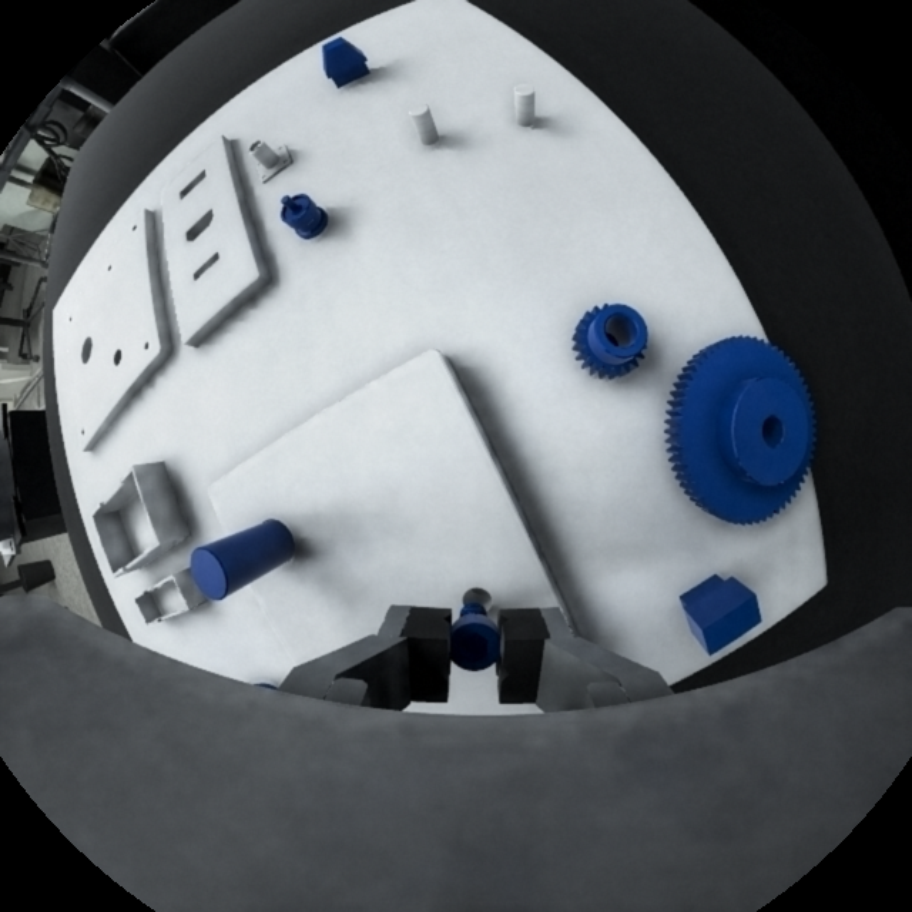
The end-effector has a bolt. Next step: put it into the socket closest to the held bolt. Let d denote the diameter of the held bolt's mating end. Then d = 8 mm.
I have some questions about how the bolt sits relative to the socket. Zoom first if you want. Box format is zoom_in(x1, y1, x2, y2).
zoom_in(410, 560, 560, 710)
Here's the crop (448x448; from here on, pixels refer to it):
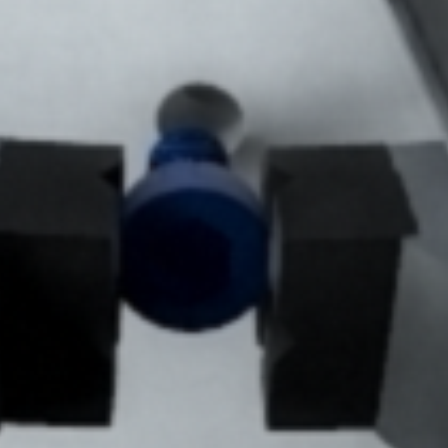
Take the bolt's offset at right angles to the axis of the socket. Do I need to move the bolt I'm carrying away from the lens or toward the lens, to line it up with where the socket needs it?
I need to move it toward the lens.
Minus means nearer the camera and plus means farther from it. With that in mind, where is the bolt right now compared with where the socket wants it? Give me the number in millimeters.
+2.5 mm
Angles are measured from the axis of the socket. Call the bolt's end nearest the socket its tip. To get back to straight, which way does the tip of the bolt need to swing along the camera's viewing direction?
Toward the camera
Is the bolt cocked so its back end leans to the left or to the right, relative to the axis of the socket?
Right
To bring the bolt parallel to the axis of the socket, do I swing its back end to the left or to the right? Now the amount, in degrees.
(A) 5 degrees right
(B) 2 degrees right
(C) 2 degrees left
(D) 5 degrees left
D
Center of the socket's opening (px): (200, 123)
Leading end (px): (187, 163)
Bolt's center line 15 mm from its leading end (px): (189, 209)
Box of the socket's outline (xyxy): [157, 84, 244, 160]
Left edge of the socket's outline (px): (158, 112)
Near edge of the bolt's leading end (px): (196, 125)
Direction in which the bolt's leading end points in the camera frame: [0.03, 0.13, 0.99]
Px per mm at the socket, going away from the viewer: 8.4
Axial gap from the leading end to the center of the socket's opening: 4.6 mm
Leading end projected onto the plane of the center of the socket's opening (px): (193, 142)
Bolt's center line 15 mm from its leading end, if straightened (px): (167, 240)
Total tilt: 14 degrees
